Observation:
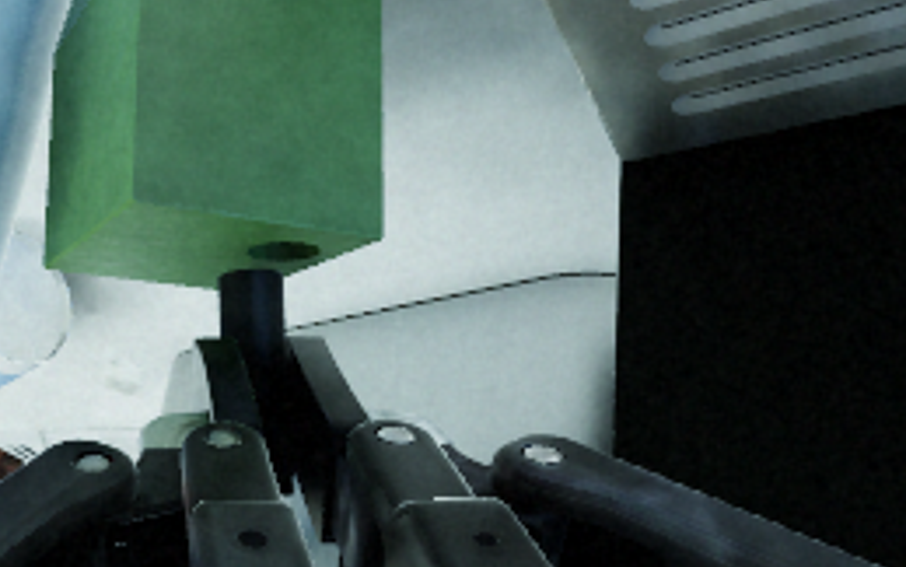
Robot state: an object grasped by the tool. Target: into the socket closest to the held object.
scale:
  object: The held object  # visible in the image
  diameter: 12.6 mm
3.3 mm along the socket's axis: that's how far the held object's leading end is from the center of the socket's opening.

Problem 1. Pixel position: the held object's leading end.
(250, 276)

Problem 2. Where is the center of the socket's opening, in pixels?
(283, 251)

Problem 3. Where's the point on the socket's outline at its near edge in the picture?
(284, 241)

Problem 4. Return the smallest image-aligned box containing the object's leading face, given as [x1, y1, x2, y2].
[217, 268, 283, 283]

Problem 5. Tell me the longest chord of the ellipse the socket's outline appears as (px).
75 px

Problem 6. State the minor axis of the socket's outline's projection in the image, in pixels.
19 px

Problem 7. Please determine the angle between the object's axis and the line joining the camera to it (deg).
76°

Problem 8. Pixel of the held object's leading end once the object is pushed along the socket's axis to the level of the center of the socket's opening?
(250, 259)

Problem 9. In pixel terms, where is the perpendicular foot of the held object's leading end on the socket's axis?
(283, 269)

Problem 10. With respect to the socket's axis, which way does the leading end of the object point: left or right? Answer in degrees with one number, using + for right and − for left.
-3

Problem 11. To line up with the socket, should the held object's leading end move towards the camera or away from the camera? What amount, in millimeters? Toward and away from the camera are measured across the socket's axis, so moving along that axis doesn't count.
Unclear from this view: somewhere between 12.0 mm towards and 1.0 mm towards. I'd look again from closer, or from another side.

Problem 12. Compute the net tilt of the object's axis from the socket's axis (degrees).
3°
